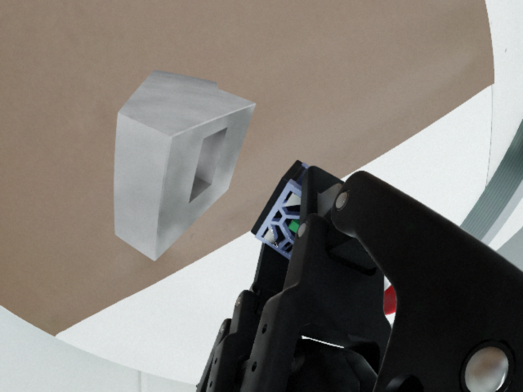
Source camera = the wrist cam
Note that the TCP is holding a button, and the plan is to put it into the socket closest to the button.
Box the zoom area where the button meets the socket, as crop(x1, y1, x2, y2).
crop(130, 50, 330, 250)
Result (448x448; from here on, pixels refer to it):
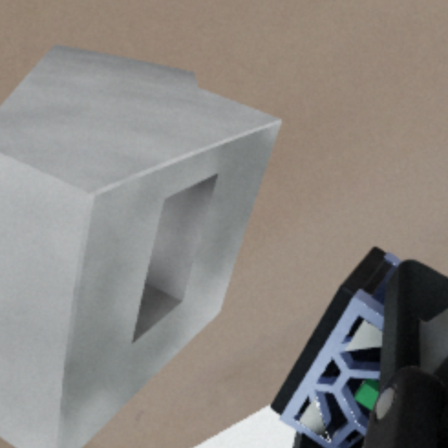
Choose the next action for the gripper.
Tilt the button's rear end 7° up in the image, pivoting on its leading end. Roll it 4° clockwise, as seen from its rear end. Move the button 4.0 mm away from the camera. Then slide it straight in.
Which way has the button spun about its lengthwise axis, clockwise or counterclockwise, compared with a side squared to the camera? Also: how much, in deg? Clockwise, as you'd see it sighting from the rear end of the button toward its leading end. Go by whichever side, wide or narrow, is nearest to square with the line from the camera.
counterclockwise, 35°
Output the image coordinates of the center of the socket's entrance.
(174, 257)
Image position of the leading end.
(321, 327)
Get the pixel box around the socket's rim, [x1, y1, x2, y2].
[131, 172, 218, 344]
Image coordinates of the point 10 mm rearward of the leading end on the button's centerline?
(361, 353)
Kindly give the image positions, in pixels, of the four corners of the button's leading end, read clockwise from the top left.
(375, 243), (306, 358), (267, 409), (340, 284)
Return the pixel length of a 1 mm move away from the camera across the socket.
1.5
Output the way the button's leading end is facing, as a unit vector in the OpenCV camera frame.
[-0.83, -0.55, 0.11]
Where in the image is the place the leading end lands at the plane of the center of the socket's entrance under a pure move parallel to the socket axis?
(169, 253)
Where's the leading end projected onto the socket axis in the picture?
(322, 328)
